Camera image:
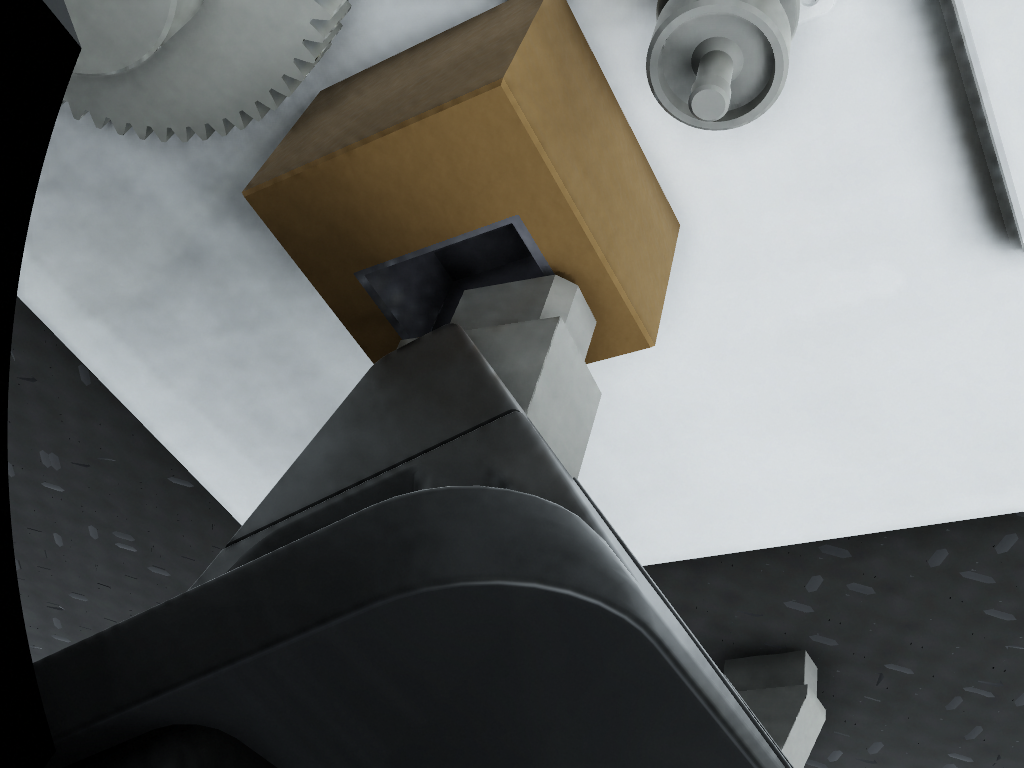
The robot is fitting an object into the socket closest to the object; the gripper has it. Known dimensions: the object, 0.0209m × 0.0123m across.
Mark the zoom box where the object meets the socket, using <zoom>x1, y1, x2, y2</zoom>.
<zoom>330, 50, 860, 580</zoom>
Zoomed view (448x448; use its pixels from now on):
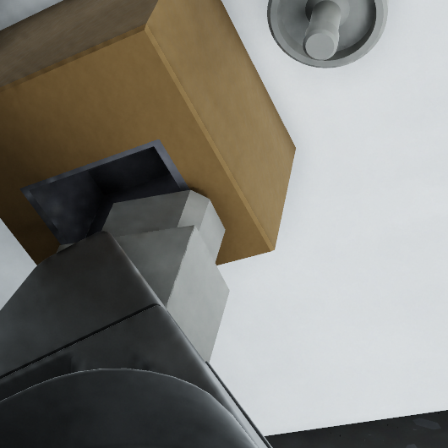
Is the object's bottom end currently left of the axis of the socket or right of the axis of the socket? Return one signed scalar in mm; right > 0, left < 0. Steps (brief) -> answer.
Leading end at (162, 217), socket at (112, 204)
Gap along the axis ≈ 0.9 mm
Pushed straight in, it lands at (164, 213)
Its miss has a component of 51.3 px right
Scale that way ≈ 6.92 px/mm
Offset = 51.3 / 6.92 = 7.4 mm
Answer: 7.4
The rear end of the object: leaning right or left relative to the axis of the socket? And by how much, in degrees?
0°
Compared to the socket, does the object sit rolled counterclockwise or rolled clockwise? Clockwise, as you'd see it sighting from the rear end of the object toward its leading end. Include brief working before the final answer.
Across its leading end, its midline runs from (114, 225) to (214, 209)
Matched to the socket, that would run from (116, 229) to (212, 205)
So it's rolled about 6° clockwise
Answer: clockwise
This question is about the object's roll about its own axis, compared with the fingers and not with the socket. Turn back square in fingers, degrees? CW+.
-6°
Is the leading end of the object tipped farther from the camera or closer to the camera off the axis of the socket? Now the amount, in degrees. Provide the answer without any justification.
closer, 5°
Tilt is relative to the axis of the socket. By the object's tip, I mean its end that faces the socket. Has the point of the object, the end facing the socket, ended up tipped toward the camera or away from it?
Toward the camera
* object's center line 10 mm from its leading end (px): (143, 267)
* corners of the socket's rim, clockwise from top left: (28, 190), (153, 146), (199, 219), (76, 255)
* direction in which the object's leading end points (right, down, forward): [0.27, -0.72, 0.64]
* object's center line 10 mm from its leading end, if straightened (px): (146, 263)
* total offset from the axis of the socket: 7.7 mm
